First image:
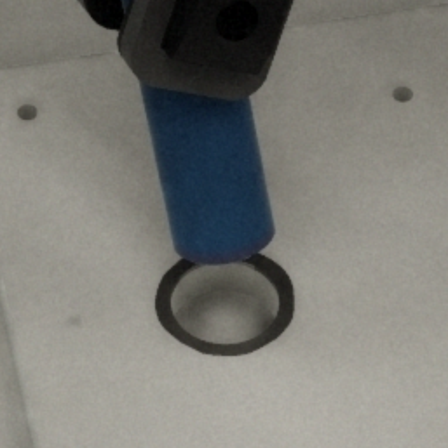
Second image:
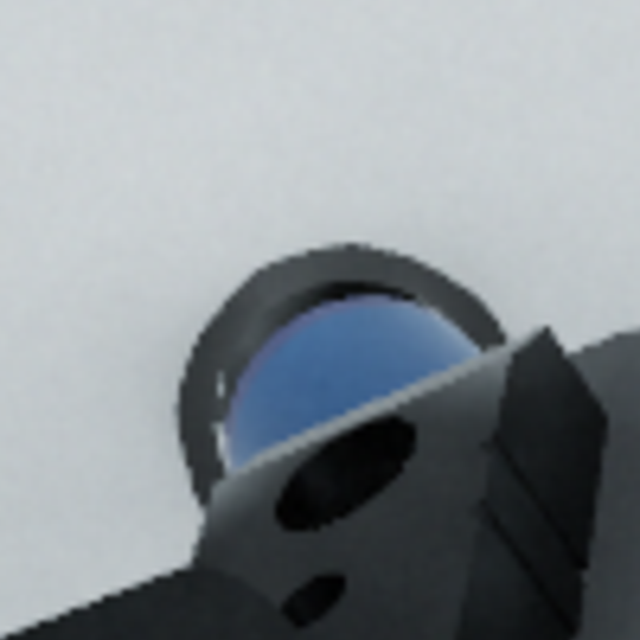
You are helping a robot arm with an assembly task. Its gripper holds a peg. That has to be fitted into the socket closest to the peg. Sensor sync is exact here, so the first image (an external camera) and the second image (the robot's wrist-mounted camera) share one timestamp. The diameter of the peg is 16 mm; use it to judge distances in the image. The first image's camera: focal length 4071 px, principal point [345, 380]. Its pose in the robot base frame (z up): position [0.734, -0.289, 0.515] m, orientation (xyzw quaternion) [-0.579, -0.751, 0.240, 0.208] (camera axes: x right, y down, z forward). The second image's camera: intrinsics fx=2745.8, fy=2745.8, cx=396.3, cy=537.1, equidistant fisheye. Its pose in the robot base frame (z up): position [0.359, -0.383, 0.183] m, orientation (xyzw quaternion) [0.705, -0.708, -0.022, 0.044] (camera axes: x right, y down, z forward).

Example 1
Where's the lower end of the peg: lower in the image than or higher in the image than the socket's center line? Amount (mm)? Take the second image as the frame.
0.2 mm higher
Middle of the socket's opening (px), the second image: [351, 417]
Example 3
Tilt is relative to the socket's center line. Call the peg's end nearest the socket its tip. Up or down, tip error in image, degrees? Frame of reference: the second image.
Up 16°
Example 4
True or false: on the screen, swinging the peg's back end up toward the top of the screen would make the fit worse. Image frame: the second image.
False
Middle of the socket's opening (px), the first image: [224, 301]
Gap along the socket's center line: 15.7 mm
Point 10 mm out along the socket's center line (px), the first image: [225, 261]
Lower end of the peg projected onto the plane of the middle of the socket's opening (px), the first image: [223, 301]
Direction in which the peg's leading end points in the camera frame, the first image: [0.15, 0.83, 0.54]
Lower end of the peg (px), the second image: [358, 426]
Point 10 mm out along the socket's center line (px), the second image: [353, 425]
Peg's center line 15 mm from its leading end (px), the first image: [208, 156]
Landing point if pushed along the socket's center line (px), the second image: [354, 413]
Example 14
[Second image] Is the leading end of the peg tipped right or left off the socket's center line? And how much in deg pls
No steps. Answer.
15° left
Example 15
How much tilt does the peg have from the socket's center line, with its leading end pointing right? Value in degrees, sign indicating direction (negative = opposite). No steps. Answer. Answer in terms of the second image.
-15
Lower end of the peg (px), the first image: [224, 239]
